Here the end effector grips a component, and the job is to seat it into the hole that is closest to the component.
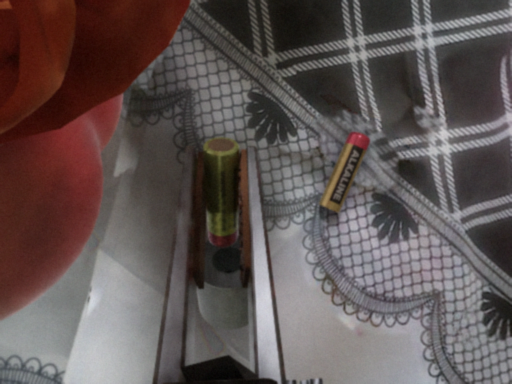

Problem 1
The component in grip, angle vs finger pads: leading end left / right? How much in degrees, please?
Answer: 0.0°
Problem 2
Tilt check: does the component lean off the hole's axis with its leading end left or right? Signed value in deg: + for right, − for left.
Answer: -1.4
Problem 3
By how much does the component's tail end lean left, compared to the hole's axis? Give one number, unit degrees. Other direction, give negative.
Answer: -1.4
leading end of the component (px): x=223, y=240
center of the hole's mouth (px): x=228, y=259
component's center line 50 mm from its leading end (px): x=221, y=145
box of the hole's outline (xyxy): [211, 247, 245, 272]
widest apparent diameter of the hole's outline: 33 px
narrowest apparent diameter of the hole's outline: 25 px
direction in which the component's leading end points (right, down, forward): [-0.04, 0.80, 0.59]
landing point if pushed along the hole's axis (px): x=224, y=261
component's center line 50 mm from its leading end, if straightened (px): x=218, y=146
